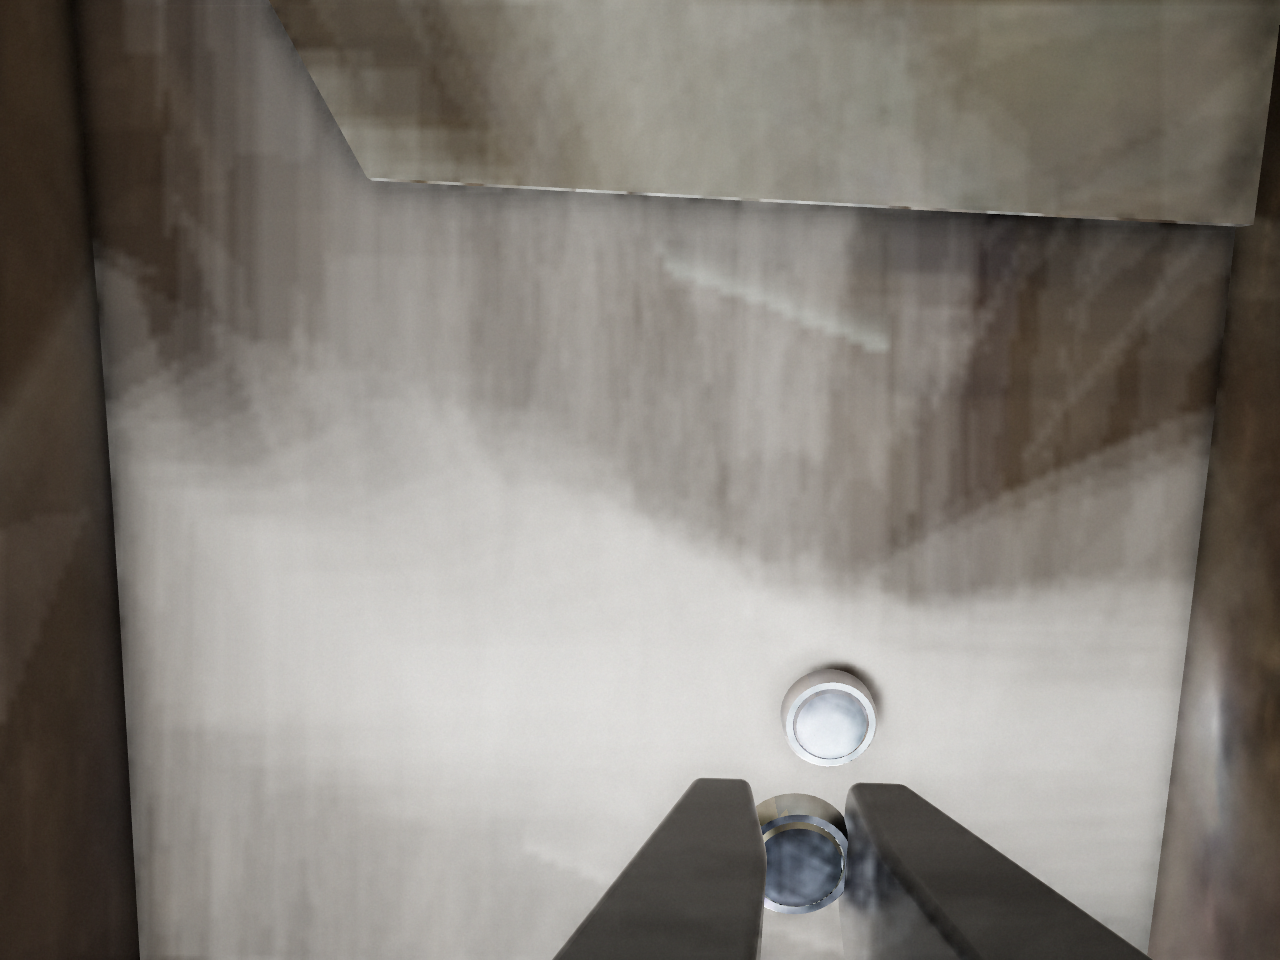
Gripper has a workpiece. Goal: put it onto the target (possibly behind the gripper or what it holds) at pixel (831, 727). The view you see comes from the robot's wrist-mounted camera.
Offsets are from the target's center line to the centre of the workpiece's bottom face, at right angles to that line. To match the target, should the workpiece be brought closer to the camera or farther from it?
Farther
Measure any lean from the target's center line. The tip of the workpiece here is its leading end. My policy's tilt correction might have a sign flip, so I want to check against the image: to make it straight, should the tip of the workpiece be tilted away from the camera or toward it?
The tip should be tilted away from the camera.
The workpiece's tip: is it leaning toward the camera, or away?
toward
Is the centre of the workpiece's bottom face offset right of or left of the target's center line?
left
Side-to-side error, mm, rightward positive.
-5.5 mm
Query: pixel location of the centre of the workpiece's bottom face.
(792, 843)
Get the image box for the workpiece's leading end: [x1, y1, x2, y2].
[733, 790, 851, 895]
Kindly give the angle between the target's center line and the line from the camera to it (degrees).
25 deg
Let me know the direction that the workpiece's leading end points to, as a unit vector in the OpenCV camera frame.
[0.00, -0.28, 0.96]
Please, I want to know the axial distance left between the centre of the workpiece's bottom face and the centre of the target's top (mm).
24.5 mm
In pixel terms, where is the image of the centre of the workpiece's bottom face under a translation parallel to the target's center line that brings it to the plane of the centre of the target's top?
(765, 713)
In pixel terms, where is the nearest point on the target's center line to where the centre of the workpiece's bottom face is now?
(873, 860)
